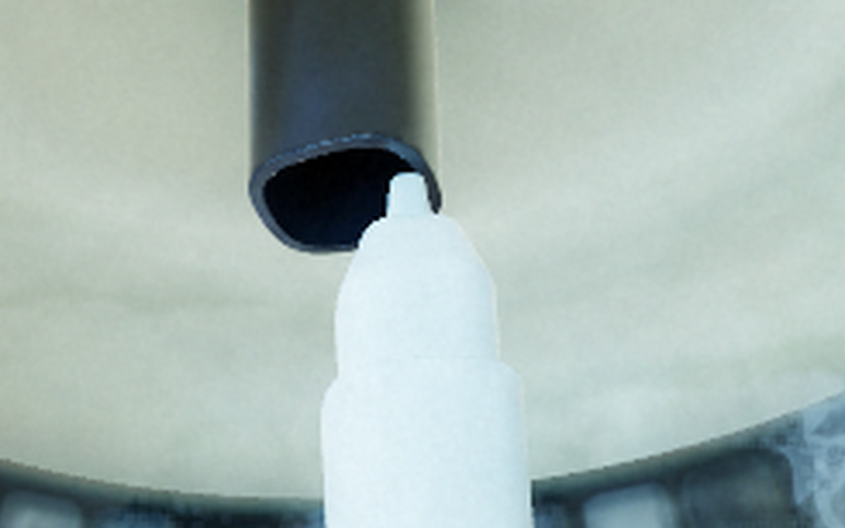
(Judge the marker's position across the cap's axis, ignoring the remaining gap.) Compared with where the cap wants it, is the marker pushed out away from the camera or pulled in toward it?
Pulled in

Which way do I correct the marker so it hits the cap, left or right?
left

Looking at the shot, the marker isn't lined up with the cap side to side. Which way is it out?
Right

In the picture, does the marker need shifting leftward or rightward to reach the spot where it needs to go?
It needs shifting leftward.
